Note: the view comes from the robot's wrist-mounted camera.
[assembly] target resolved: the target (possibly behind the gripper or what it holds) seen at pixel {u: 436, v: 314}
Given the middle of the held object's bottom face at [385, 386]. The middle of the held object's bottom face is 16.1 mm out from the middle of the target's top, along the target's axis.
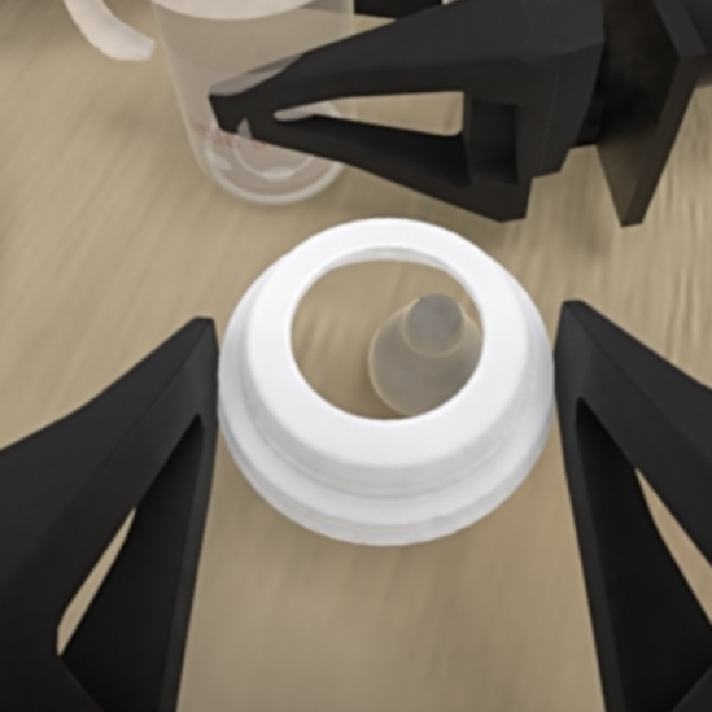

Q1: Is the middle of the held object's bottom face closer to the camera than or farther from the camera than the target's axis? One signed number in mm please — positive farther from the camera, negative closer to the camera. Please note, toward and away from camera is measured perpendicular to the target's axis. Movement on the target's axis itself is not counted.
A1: -20
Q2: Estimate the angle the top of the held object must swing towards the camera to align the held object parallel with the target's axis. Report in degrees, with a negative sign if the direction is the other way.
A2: 0.8
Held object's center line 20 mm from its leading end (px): [387, 339]
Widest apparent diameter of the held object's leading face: 333 px
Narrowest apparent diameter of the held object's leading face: 298 px
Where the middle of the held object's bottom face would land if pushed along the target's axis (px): [384, 413]
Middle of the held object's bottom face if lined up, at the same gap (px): [443, 278]
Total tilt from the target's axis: 0.8°
